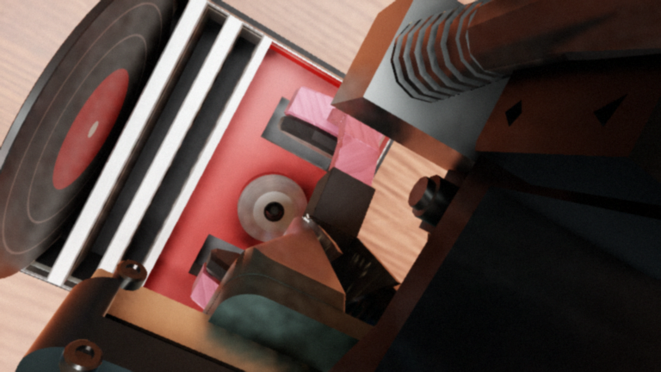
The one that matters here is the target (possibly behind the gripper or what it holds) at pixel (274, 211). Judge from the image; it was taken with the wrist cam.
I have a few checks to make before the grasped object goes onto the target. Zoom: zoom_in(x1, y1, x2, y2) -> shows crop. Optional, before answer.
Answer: zoom_in(120, 60, 420, 360)
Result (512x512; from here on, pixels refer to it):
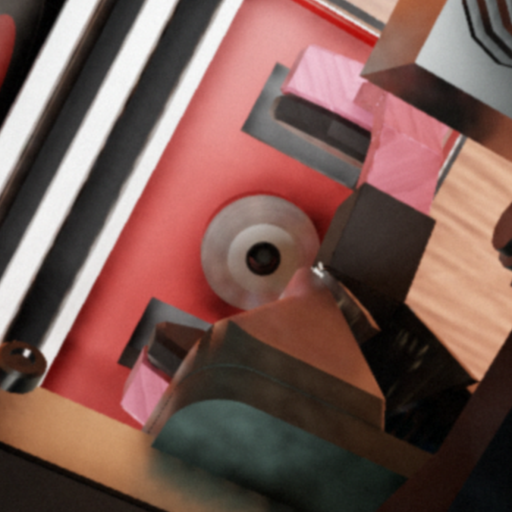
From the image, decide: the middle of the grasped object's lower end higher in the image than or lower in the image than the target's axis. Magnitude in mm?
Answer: 5.8 mm higher
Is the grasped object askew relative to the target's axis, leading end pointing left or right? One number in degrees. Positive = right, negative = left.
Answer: 0
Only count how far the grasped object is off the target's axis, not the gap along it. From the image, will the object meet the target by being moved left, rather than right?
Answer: Yes
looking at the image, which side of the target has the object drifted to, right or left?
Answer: right
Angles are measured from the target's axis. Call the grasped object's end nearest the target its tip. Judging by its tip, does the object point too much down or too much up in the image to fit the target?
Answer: down
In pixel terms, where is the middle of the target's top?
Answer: [263, 258]
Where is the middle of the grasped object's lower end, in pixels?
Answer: [276, 245]
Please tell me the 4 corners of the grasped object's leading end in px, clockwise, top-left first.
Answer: [329, 69], [389, 104], [224, 418], [160, 389]
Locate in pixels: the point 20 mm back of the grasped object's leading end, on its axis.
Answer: [283, 255]
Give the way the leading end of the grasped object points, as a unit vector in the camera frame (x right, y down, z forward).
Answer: [-0.20, -0.10, 0.97]
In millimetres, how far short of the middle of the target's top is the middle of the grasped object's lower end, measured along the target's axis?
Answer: Unclear from nearly end-on: roughly 0 to 26 mm. A side view would settle it.
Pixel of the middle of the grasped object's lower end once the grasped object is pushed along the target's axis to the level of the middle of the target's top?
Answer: [273, 240]
